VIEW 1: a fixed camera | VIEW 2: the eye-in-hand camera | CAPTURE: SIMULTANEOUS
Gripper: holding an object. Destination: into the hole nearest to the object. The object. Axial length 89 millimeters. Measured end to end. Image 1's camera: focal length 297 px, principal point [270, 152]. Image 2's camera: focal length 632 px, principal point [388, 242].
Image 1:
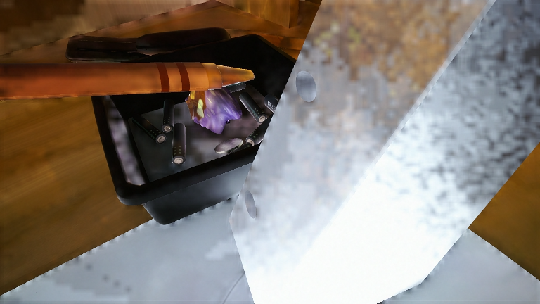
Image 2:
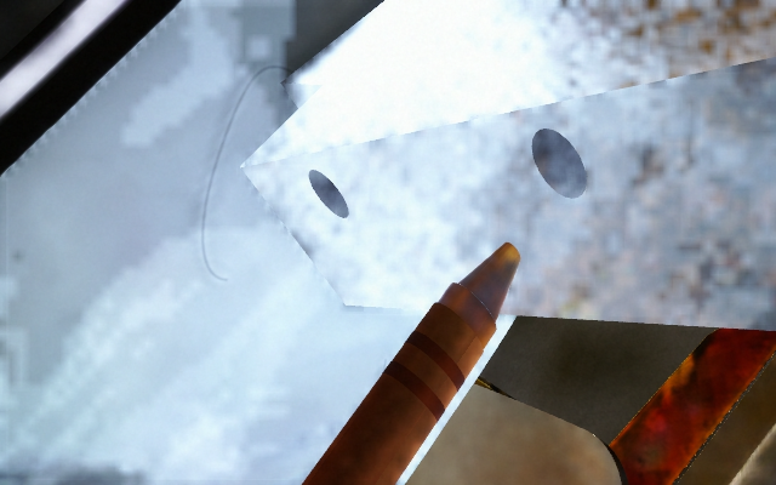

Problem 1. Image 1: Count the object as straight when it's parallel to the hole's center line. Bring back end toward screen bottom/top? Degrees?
Toward screen top, 11°
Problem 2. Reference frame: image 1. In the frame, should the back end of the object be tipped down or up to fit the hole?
up
